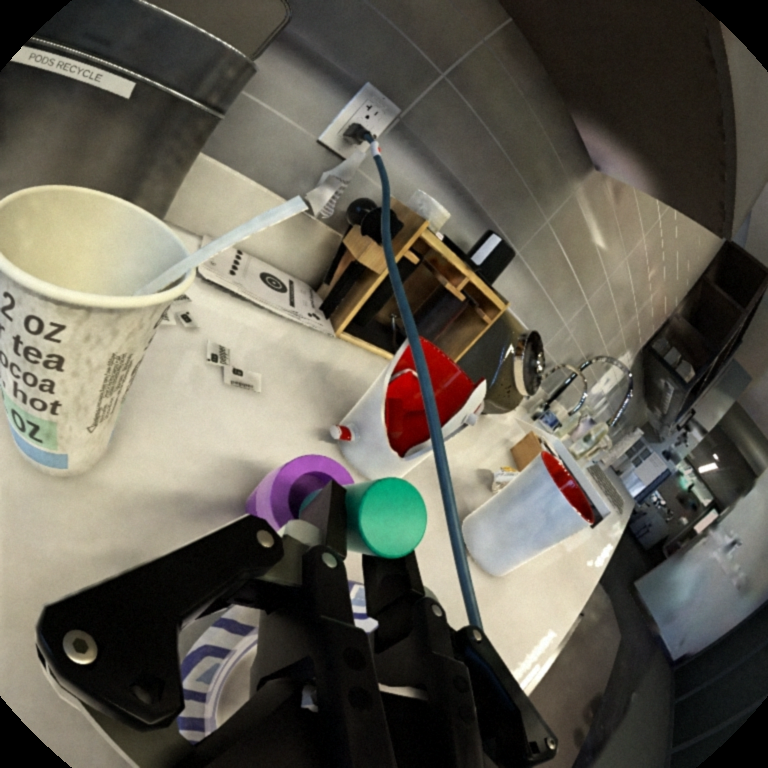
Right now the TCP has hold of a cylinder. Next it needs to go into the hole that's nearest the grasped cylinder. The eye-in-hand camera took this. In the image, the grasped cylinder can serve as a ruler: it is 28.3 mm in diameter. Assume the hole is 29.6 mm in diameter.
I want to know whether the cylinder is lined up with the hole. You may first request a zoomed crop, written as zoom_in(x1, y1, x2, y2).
zoom_in(270, 460, 420, 610)
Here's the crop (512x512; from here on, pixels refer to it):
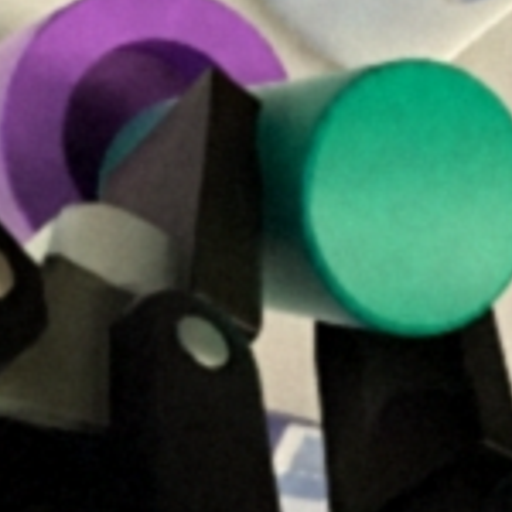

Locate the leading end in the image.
(190, 194)

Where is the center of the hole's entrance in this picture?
(161, 139)

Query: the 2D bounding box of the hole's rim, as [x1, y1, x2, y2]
[62, 39, 254, 241]

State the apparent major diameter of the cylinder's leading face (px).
193

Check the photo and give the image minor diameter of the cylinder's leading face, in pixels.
181

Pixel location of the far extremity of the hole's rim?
(254, 132)

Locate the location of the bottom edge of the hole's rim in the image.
(172, 241)

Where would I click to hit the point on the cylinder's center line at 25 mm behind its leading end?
(267, 196)

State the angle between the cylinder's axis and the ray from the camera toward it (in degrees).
23

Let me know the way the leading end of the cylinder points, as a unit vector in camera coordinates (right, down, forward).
[-0.53, 0.33, 0.78]

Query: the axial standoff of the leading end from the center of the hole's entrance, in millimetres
1

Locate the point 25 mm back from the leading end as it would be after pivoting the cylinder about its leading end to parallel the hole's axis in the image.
(266, 191)

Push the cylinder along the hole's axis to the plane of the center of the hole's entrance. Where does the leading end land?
(188, 194)

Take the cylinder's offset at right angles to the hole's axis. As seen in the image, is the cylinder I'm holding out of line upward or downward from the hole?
downward

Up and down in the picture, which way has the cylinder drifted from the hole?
Down

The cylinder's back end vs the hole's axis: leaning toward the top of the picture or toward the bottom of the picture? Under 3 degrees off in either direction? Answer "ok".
ok

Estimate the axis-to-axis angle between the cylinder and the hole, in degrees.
1
